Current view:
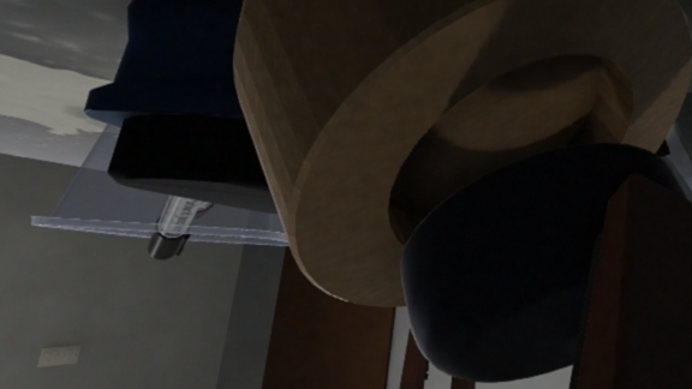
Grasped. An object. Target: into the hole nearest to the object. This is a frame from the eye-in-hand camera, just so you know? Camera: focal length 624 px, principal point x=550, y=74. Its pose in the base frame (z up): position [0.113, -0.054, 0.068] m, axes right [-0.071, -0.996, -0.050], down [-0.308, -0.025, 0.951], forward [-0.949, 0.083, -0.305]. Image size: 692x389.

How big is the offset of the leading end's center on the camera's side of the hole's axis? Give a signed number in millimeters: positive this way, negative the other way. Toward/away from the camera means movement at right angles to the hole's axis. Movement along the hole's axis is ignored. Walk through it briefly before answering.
Leading end at x=542, y=229, hole at x=521, y=164
Gap along the axis ≈ 8.9 mm
Pushed straight in, it lands at x=506, y=176
Its miss has a component of 1.5 px farther from the camera
Scale that way ≈ 4.06 px/mm
Offset = 1.5 / 4.06 = 0.4 mm
So: -0.4
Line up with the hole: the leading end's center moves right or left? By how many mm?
2.4 mm right
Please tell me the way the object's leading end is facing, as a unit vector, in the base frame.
[-0.36, 0.39, -0.85]
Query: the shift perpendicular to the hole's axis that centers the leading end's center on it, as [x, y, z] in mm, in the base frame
[0.3, -1.9, -1.6]
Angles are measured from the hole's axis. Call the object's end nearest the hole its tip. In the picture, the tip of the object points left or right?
right
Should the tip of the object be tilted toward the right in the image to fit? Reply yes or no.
no
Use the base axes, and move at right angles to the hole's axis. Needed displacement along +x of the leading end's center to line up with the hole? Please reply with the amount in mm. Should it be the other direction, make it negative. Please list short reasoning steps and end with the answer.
Move right ≈ 2.4 mm, along [-0.01, -0.79, -0.61]
Move farther from the camera ≈ -0.4 mm, along [-0.94, -0.19, 0.27]
x: 2.4 × -0.01 + -0.4 × -0.94 = 0.4 mm
So: +0.4
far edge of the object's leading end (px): x=574, y=275
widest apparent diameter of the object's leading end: 287 px
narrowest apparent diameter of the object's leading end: 133 px
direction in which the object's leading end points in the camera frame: [-0.33, -0.71, 0.63]
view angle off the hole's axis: 59 degrees
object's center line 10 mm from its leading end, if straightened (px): x=588, y=298
